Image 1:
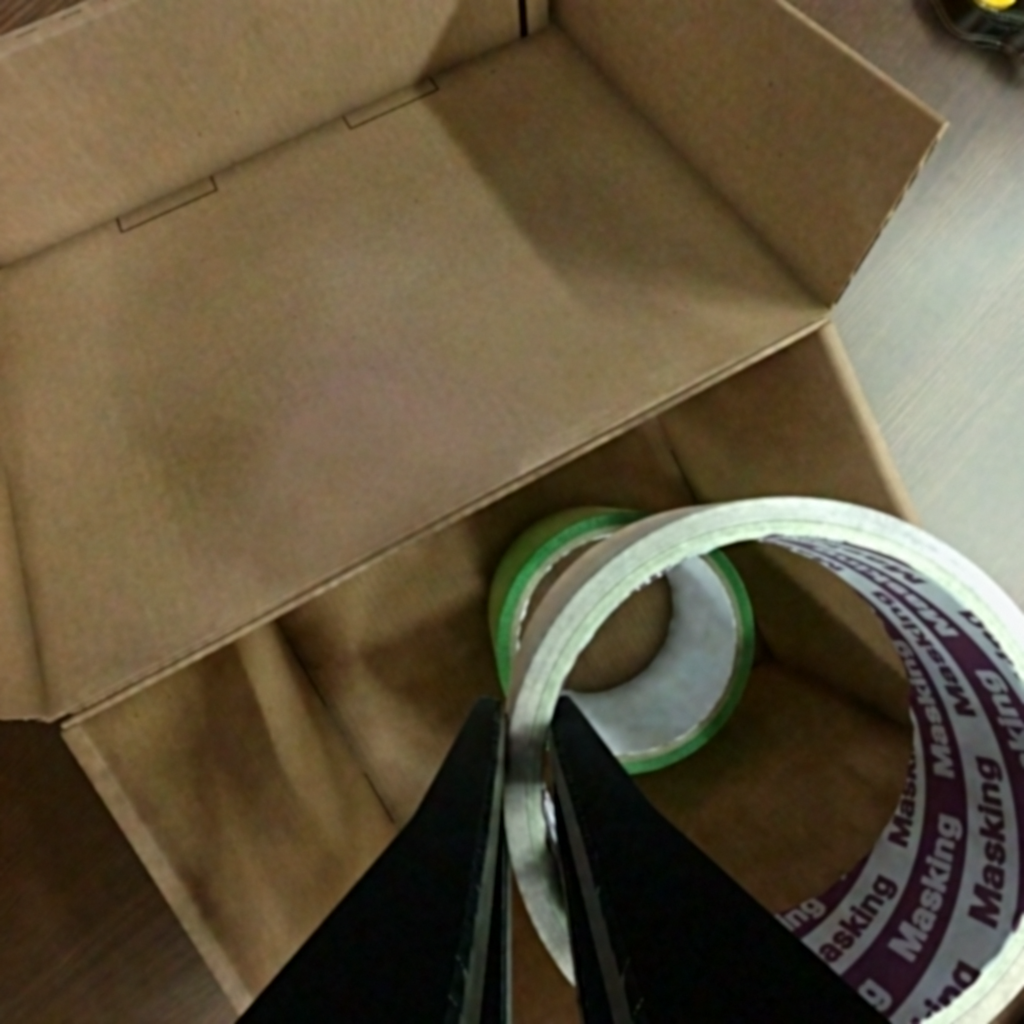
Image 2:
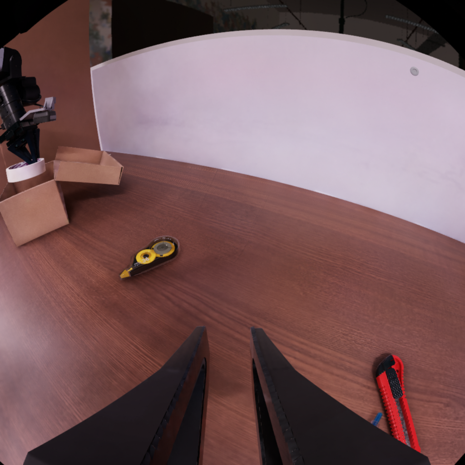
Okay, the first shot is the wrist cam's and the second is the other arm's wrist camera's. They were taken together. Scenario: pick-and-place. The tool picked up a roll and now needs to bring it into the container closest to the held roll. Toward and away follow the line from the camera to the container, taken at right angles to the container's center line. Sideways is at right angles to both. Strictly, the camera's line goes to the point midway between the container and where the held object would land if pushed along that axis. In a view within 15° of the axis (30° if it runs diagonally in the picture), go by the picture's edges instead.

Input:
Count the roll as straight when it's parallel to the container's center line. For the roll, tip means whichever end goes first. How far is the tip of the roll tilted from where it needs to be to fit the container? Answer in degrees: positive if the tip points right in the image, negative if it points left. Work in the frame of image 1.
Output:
+2°
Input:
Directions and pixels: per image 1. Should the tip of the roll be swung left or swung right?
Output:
It should be swung left.
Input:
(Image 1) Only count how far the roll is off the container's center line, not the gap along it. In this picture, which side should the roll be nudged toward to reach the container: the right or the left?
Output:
It should be nudged toward the left.
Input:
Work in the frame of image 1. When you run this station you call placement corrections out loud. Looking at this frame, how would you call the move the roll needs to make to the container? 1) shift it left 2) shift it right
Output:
1
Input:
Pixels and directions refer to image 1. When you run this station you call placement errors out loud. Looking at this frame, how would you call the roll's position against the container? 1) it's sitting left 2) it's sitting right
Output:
2
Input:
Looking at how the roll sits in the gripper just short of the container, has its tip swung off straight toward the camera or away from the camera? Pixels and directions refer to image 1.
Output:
Its tip has swung 7° away from the camera.
